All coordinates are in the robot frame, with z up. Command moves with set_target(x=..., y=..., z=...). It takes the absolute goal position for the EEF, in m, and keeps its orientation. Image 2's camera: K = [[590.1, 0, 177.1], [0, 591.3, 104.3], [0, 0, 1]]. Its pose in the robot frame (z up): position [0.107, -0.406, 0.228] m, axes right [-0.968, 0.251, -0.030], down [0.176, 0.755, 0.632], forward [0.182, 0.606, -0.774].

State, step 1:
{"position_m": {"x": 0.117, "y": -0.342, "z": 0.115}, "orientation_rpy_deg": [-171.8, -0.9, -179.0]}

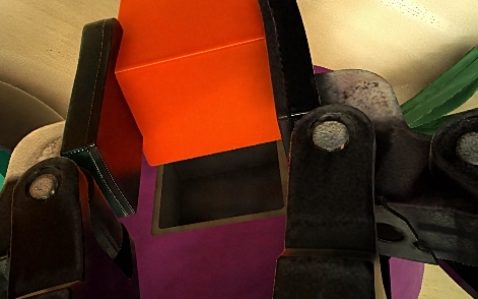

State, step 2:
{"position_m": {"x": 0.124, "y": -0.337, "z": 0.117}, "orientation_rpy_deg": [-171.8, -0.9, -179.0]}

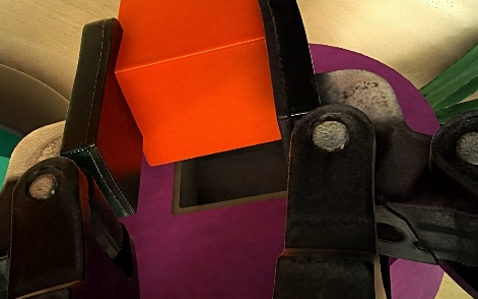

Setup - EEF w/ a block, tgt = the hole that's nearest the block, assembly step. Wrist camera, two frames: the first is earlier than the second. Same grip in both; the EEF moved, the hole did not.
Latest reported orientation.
[-171.8, -0.9, -179.0]
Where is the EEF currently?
{"x": 0.124, "y": -0.337, "z": 0.117}
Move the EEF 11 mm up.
set_target(x=0.124, y=-0.337, z=0.128)
